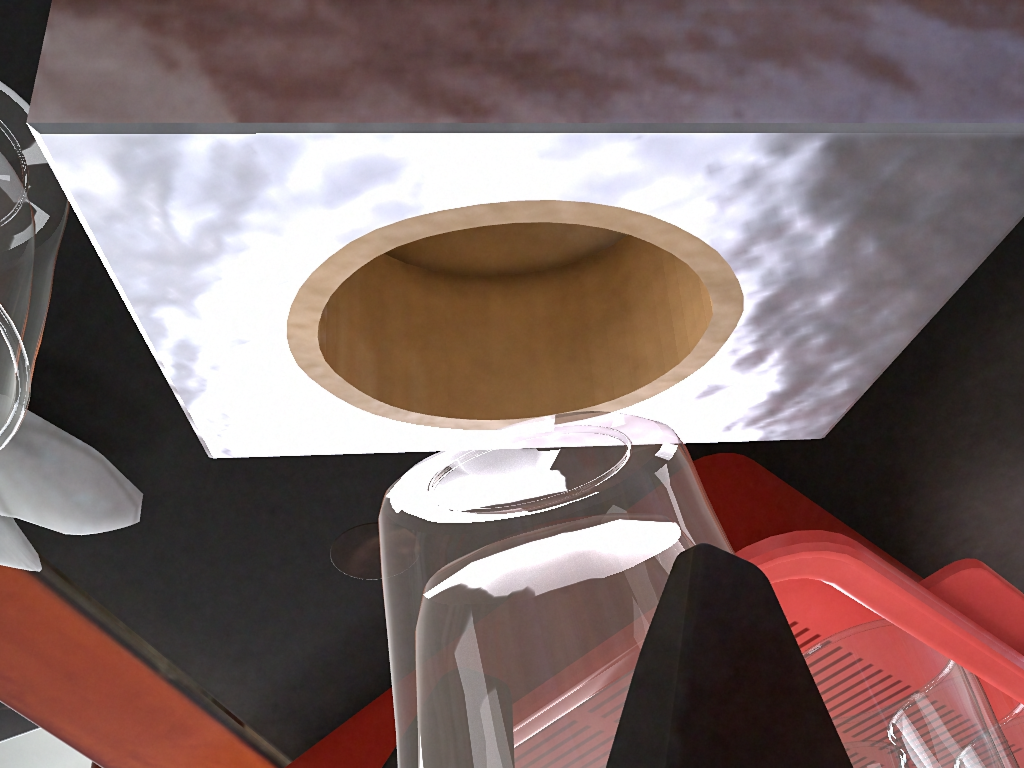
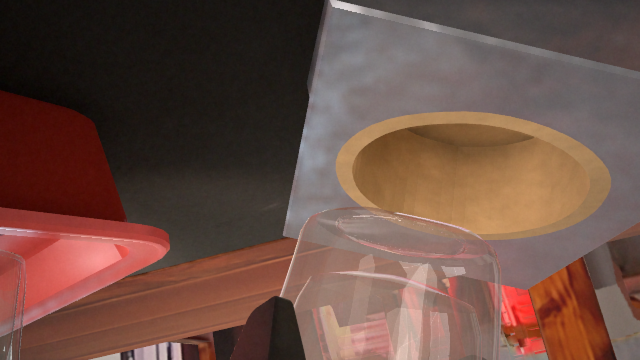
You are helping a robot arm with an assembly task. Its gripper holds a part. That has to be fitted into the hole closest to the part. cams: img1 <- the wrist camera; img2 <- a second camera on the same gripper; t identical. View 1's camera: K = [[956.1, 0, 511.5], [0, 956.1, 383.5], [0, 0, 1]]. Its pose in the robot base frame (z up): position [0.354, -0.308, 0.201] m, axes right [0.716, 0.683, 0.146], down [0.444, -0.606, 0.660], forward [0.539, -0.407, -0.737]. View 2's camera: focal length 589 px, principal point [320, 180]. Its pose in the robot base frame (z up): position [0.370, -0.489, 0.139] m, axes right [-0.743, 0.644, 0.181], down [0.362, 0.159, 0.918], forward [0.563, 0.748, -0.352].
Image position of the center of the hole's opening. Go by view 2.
[464, 187]
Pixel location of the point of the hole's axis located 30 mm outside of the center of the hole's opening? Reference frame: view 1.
[530, 542]
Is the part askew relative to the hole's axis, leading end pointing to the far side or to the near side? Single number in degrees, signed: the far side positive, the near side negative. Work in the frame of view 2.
-8
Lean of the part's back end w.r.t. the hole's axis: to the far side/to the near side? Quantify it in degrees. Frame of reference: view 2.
Far side, 8 degrees
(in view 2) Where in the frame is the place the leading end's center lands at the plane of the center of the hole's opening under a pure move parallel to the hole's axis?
[408, 180]
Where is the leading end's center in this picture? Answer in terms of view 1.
[533, 467]
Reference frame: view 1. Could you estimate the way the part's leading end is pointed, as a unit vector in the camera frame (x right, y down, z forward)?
[-0.20, -0.89, 0.42]
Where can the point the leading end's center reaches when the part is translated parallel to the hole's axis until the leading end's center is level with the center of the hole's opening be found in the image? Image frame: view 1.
[526, 380]
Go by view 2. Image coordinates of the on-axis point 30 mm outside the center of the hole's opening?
[453, 307]
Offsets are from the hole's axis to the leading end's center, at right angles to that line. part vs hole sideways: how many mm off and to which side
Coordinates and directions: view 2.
13.4 mm, left
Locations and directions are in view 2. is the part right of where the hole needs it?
no
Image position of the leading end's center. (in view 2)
[401, 233]
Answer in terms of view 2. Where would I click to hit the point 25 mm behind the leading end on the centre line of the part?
[382, 341]
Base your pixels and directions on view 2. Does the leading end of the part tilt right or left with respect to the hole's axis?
Right
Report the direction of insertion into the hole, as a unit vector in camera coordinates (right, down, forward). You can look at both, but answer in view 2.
[0.18, -0.87, 0.45]
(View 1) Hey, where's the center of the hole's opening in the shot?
[515, 338]
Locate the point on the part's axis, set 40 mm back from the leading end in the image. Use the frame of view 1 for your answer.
[599, 749]
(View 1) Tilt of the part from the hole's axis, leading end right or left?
Left
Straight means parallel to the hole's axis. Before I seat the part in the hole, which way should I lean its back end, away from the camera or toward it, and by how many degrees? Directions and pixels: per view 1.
Toward the camera, by 2 degrees.
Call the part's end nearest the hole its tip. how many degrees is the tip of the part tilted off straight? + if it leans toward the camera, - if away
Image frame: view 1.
+2°
